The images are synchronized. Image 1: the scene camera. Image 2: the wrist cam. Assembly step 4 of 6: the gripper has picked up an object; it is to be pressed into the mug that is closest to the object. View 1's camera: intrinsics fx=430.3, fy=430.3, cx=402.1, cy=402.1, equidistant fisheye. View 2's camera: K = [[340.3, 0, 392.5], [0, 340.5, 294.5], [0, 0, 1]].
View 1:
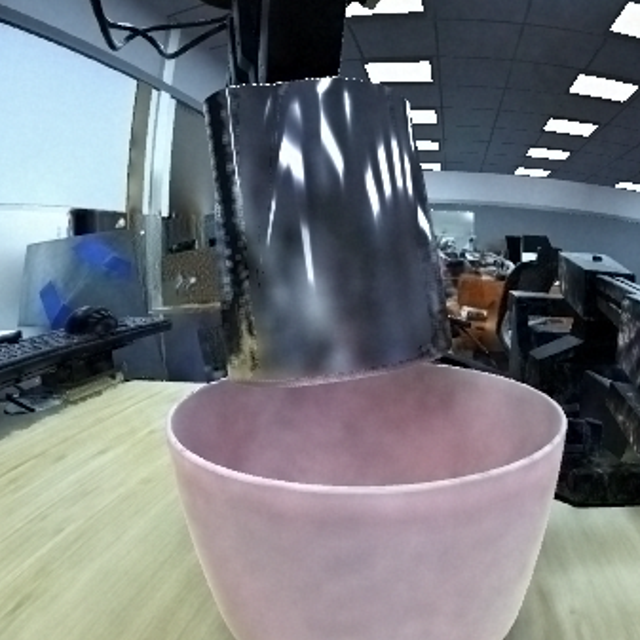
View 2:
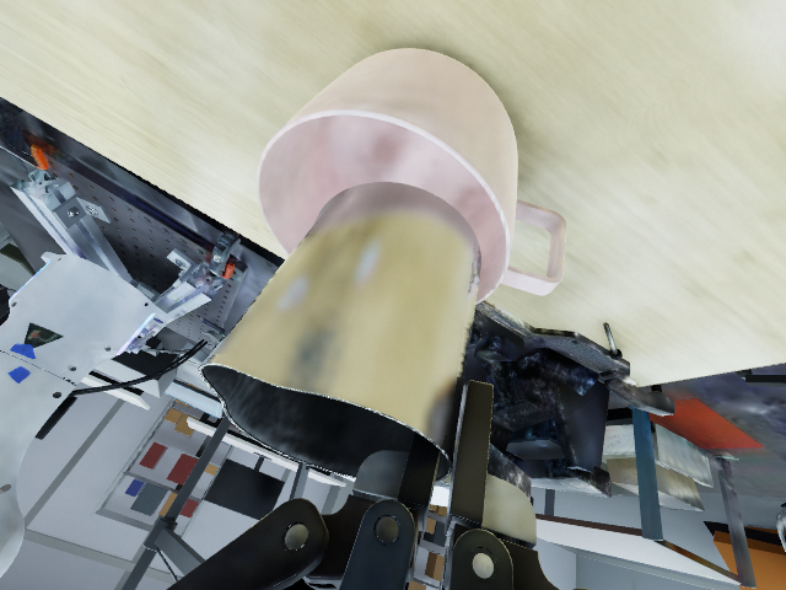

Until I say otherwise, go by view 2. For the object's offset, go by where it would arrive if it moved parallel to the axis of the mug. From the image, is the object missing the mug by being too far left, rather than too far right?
No

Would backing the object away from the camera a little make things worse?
No

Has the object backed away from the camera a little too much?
No

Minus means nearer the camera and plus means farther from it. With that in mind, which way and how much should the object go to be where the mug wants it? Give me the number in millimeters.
+8.6 mm

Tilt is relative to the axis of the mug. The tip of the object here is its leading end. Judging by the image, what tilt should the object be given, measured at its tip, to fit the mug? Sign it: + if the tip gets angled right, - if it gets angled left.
3°

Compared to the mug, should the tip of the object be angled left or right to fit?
Right.

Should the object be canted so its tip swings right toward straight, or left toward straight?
Right

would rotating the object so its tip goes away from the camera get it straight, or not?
no
